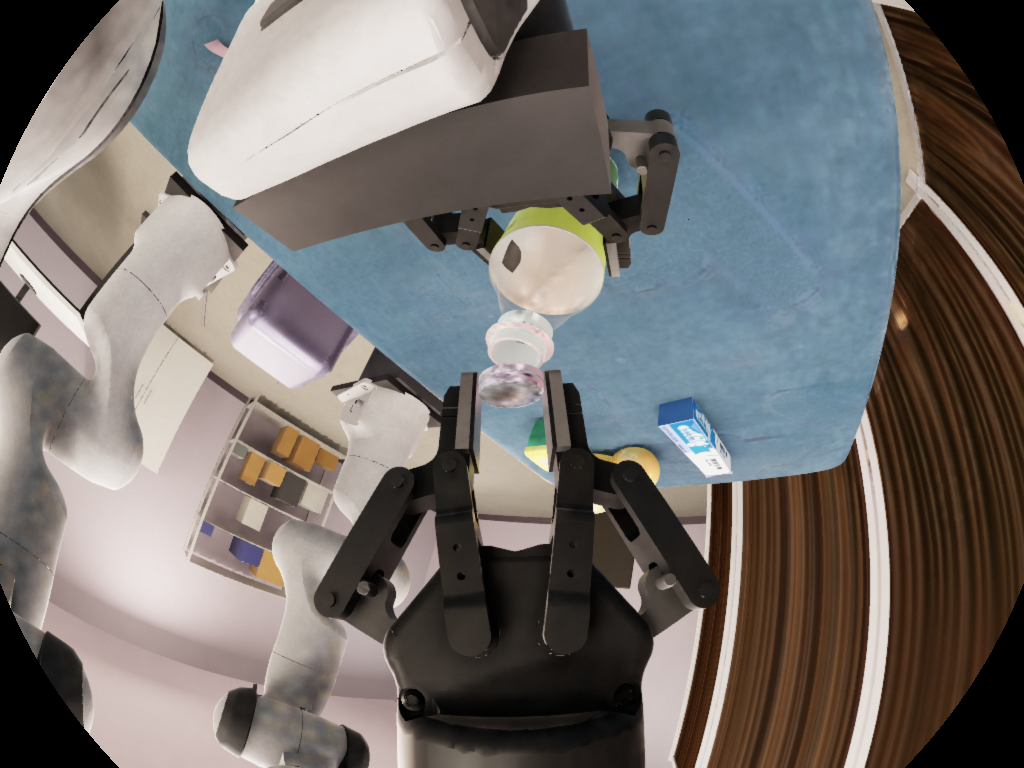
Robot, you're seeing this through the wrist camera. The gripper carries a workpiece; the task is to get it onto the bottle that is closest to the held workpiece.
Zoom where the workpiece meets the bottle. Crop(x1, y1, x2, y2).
crop(460, 320, 570, 430)
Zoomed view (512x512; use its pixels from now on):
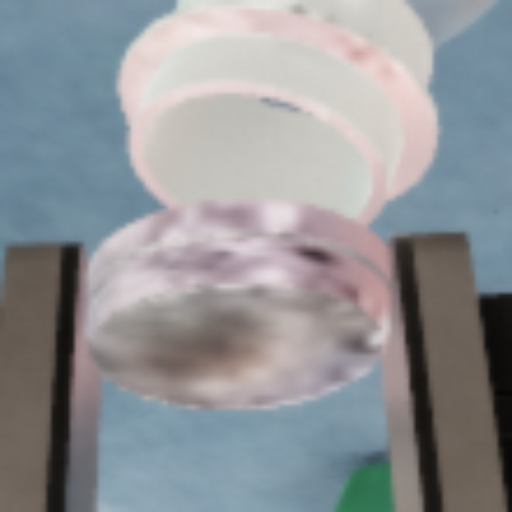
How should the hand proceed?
Swing the workpiece's rear end 15 degrees to the left and 3 degrees nearer to the camera, pivoting on its leading end. Move the workpiece 1 mm to the left and 4 mm nearer to the camera. Then guide it straight on.
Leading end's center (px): [239, 274]
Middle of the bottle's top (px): [256, 171]
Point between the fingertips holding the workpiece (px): [240, 354]
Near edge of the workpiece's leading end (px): [263, 196]
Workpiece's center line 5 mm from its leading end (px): [241, 322]
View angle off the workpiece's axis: 62 degrees
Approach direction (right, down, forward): [0.22, -0.82, 0.52]
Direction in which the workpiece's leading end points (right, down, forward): [-0.03, -0.89, 0.45]
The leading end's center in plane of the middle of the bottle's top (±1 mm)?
No
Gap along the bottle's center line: 9 mm
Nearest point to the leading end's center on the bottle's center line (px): [234, 249]
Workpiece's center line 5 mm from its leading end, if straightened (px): [227, 319]
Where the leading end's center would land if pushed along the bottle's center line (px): [260, 196]
